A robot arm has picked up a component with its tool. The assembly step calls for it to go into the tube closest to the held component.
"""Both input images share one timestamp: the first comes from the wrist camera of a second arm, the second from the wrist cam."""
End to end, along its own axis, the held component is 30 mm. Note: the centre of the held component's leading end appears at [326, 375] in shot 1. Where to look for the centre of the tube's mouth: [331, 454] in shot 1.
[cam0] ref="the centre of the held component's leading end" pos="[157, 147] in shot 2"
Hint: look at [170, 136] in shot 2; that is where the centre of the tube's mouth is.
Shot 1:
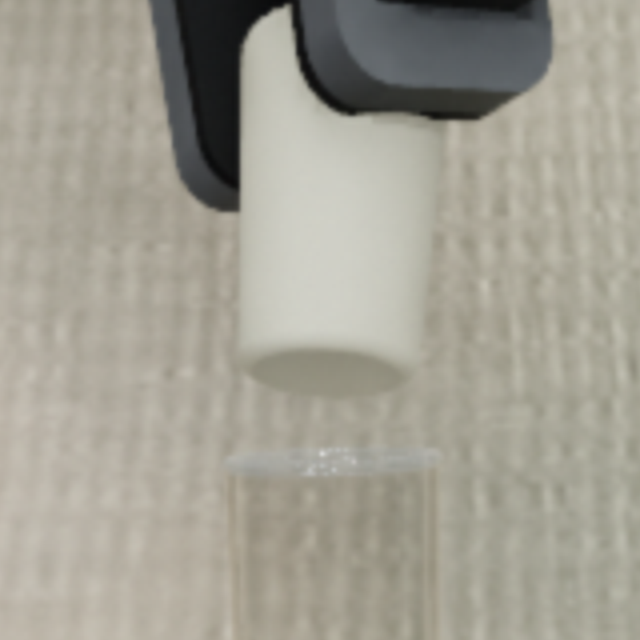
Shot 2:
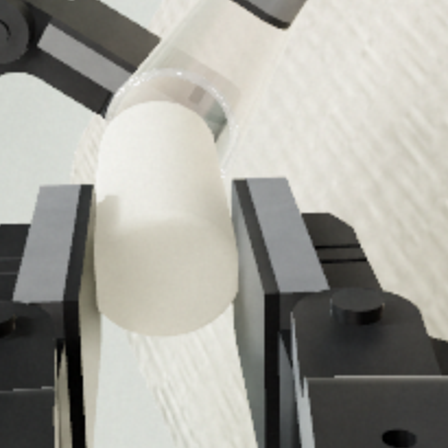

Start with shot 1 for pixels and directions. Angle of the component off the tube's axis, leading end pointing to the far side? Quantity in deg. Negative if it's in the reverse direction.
-19
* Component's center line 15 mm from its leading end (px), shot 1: [337, 212]
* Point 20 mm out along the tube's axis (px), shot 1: [326, 222]
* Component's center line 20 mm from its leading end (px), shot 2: [161, 232]
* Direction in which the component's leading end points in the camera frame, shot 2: [-0.04, -0.53, 0.84]
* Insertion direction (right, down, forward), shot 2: [0.19, -0.31, 0.93]
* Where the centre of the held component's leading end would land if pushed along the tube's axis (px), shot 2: [167, 132]
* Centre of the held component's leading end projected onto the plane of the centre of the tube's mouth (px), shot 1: [328, 454]
